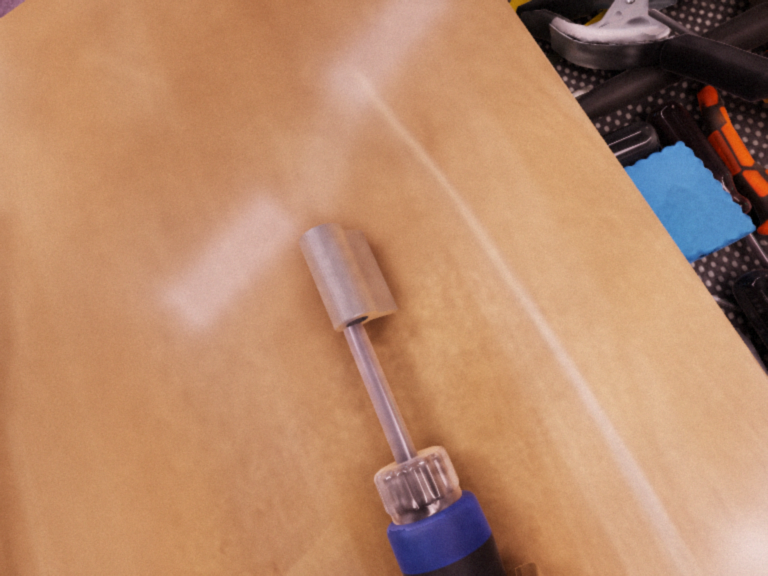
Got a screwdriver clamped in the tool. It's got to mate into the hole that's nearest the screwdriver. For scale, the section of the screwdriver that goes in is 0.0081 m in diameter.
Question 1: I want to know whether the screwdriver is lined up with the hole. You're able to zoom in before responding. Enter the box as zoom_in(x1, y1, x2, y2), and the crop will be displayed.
zoom_in(290, 310, 390, 410)
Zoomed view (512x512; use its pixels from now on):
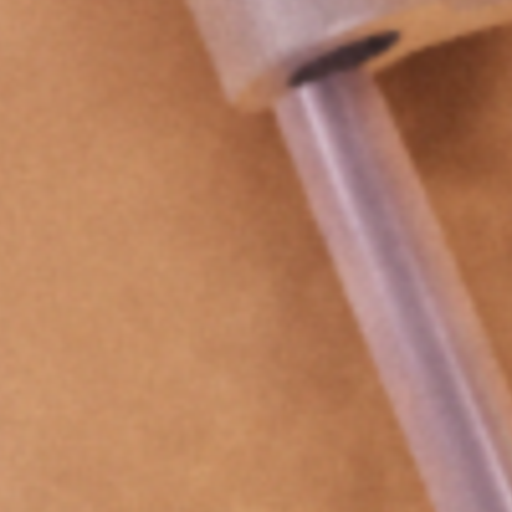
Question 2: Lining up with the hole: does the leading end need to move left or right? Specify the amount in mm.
Right, 2 mm
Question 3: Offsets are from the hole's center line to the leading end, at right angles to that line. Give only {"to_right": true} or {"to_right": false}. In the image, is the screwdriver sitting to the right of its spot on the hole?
{"to_right": false}
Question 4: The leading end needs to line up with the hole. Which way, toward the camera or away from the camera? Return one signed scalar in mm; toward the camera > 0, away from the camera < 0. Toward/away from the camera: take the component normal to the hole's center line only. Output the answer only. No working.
0
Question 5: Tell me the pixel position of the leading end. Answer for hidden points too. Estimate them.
(321, 89)
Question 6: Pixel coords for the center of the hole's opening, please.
(344, 59)
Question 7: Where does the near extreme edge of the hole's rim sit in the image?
(339, 46)
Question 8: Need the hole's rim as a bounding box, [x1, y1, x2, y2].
[287, 30, 402, 86]
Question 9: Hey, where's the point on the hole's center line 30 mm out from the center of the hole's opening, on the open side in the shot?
(508, 437)
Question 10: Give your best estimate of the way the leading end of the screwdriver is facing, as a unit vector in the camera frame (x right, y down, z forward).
[-0.40, -0.88, 0.25]
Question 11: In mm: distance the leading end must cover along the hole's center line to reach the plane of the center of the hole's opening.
1 mm
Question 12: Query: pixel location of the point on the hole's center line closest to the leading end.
(351, 74)
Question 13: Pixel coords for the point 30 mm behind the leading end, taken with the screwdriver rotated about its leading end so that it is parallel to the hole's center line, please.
(483, 469)
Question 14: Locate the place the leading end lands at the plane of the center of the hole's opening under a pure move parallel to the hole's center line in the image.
(314, 73)
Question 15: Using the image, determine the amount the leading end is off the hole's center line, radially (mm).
2 mm
